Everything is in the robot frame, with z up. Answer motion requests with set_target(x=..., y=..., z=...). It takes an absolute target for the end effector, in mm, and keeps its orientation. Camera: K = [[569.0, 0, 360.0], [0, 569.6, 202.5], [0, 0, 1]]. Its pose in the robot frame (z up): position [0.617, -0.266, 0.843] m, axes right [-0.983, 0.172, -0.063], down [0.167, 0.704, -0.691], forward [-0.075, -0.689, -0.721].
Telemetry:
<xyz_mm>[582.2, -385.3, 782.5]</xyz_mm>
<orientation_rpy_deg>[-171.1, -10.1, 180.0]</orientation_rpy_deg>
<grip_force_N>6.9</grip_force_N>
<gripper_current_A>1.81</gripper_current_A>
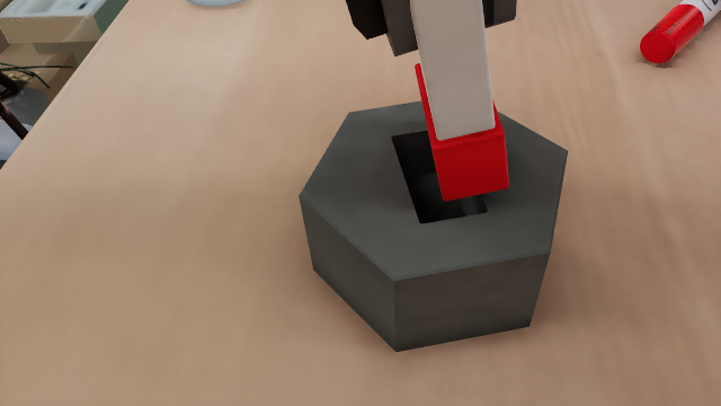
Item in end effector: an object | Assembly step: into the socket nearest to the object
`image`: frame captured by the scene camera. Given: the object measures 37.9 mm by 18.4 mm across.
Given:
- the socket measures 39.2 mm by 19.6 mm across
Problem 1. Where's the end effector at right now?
[582.2, -385.3, 782.5]

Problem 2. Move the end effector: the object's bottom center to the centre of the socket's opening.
set_target(x=591.0, y=-384.2, z=776.7)

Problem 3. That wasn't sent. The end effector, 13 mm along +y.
set_target(x=582.2, y=-372.3, z=782.5)
